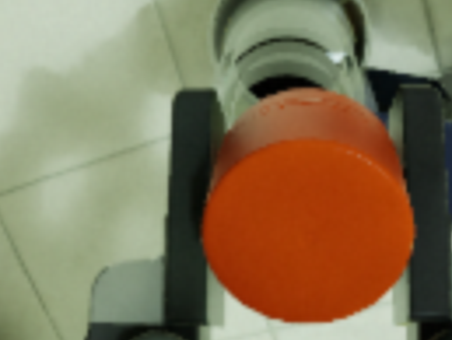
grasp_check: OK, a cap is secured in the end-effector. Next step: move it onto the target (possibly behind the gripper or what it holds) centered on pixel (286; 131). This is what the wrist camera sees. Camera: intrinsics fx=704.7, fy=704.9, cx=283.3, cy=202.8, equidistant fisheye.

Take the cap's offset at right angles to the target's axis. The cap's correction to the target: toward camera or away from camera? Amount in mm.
Toward camera, 5.4 mm.
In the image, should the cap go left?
Yes
